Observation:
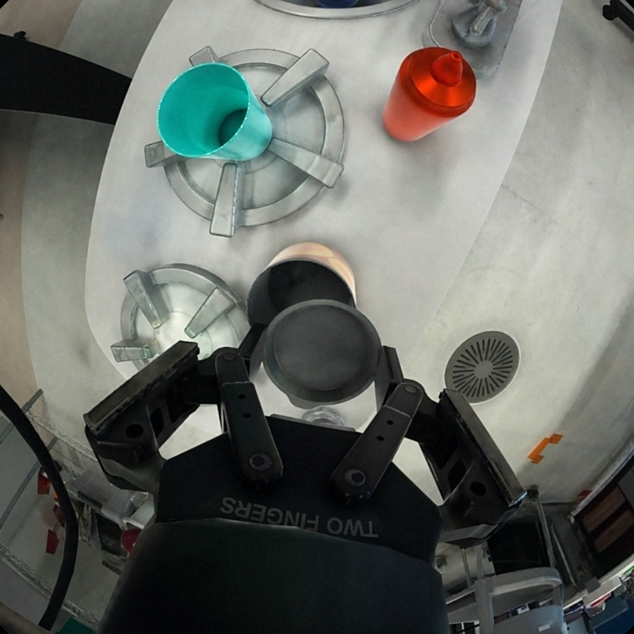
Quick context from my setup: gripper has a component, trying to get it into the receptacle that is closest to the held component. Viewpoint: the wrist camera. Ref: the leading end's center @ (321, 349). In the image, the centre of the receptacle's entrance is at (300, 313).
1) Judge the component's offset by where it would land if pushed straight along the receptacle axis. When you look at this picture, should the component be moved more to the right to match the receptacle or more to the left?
left

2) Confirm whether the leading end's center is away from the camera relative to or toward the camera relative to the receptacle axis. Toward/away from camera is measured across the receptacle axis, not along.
away

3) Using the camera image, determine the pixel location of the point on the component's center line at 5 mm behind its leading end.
(321, 354)

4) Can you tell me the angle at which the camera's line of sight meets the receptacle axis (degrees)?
23°

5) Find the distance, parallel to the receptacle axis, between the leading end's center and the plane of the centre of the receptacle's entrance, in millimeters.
5.7 mm

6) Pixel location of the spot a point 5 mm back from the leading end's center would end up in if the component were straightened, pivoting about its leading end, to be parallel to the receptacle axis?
(321, 354)

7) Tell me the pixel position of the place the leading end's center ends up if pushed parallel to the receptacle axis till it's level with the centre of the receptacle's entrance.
(322, 345)
